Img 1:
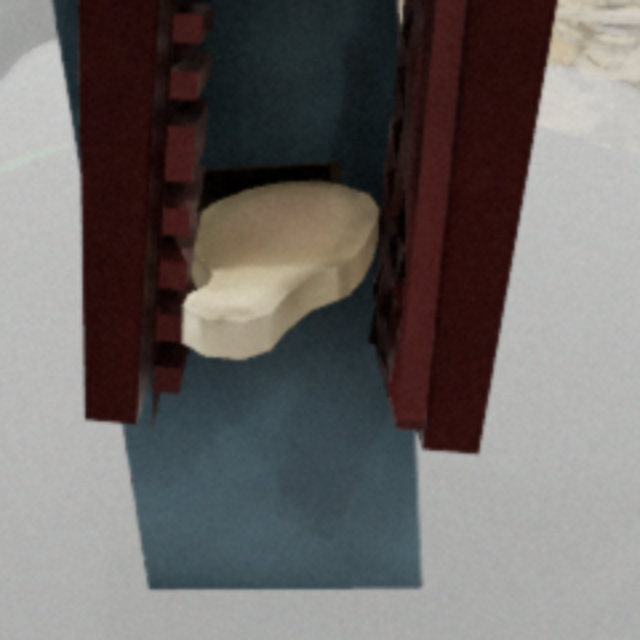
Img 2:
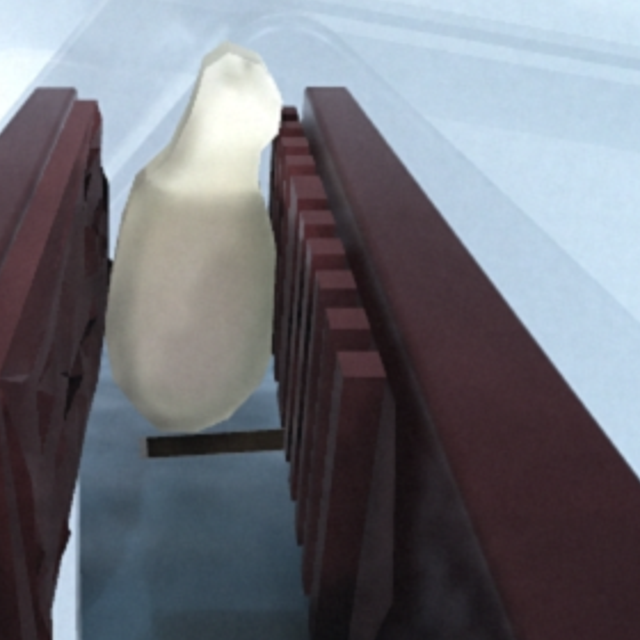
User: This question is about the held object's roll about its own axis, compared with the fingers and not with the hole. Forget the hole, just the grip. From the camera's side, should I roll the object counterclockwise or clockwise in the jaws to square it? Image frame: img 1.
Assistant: clockwise

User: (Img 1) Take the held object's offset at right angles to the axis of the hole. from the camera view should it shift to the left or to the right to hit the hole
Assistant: to the left

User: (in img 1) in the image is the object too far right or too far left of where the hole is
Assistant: too far right

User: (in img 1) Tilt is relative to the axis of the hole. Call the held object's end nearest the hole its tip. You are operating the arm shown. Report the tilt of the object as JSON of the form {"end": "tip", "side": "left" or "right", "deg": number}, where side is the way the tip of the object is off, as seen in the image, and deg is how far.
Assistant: {"end": "tip", "side": "right", "deg": 7}

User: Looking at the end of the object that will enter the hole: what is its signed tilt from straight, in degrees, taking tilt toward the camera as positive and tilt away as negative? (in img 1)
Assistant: -10°

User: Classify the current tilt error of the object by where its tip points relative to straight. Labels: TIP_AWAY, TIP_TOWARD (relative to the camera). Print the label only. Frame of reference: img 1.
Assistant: TIP_AWAY

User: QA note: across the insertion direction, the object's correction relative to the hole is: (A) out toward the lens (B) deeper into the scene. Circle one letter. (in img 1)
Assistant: B

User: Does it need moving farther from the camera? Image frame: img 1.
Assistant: Yes.

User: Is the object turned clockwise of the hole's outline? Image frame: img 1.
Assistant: No.

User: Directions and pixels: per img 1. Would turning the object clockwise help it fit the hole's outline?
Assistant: Yes.

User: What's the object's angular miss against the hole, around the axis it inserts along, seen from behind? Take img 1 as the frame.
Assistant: 2 degrees counterclockwise
